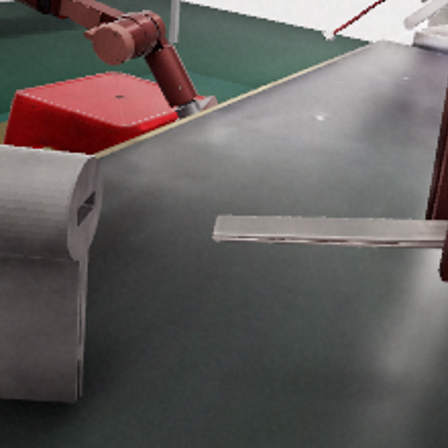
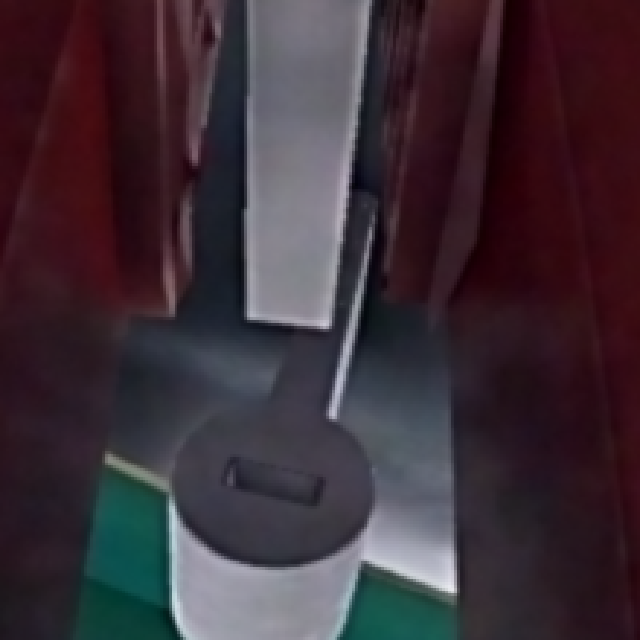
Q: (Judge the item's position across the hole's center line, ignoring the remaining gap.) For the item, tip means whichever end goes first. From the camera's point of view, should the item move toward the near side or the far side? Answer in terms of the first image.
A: Toward the near side.
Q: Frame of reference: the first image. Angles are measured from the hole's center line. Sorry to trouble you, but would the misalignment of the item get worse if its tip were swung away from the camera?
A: Yes
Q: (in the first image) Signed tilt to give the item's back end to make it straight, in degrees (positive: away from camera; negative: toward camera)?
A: +1.9°
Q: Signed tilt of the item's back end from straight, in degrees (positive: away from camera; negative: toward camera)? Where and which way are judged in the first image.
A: -1.9°
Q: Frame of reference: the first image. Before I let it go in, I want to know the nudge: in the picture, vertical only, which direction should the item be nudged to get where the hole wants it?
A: Up
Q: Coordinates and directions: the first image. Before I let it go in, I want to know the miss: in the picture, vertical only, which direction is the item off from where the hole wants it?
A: Down
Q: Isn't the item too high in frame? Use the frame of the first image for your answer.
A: No
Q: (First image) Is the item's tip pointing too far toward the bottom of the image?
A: Yes
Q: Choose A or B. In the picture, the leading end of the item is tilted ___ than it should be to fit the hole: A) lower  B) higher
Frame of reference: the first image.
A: A
